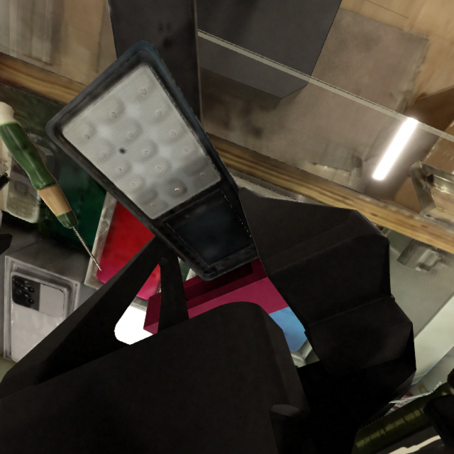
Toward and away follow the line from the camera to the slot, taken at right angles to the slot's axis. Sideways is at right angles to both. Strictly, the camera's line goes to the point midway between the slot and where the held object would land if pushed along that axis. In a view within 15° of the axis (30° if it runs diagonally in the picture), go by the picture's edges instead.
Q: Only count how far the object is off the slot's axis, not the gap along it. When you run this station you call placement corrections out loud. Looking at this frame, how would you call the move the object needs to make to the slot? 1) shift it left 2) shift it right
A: 1
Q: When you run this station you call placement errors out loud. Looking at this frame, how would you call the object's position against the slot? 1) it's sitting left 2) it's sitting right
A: 2
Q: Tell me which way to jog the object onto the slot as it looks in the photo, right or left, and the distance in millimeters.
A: Left, 19.9 millimeters
